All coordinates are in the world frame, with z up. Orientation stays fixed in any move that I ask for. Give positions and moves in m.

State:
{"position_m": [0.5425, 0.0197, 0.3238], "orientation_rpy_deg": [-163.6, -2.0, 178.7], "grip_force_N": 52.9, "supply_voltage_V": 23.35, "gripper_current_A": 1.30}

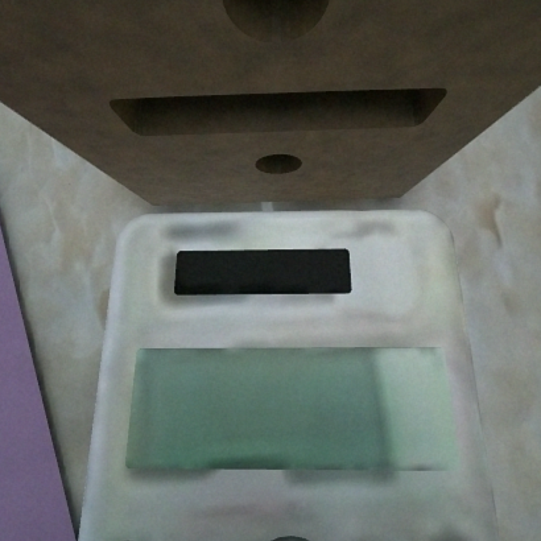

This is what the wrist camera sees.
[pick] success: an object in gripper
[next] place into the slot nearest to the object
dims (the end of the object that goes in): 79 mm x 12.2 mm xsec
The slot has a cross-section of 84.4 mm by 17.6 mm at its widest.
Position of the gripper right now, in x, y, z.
[0.5425, 0.0197, 0.3238]
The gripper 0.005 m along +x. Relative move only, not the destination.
[0.0050, 0.0000, 0.0000]
